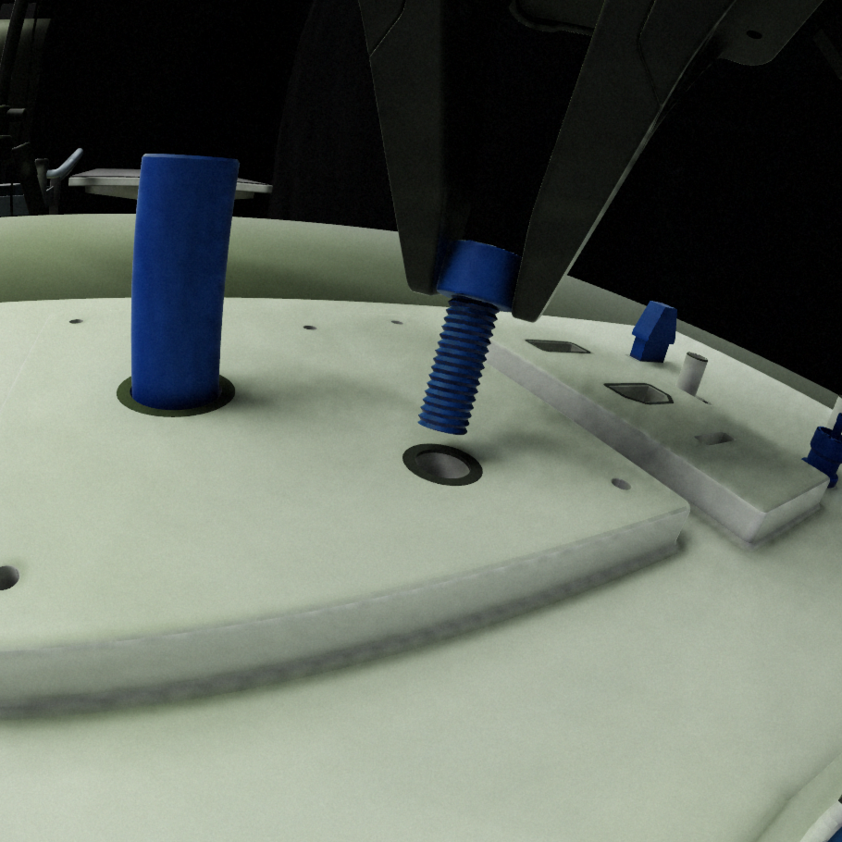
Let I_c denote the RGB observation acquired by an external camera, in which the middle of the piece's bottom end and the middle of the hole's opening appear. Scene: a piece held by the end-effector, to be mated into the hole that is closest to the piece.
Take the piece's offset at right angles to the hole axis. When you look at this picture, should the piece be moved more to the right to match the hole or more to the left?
right
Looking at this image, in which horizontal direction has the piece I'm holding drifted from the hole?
To the left.
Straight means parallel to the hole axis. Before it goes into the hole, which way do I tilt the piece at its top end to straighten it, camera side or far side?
Camera side
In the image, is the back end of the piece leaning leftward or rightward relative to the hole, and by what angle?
Rightward, 2.1°
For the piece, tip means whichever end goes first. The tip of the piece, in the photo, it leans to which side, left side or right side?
left
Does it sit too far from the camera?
Yes.
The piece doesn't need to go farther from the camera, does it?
No, it doesn't.
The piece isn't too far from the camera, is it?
Yes, it is.
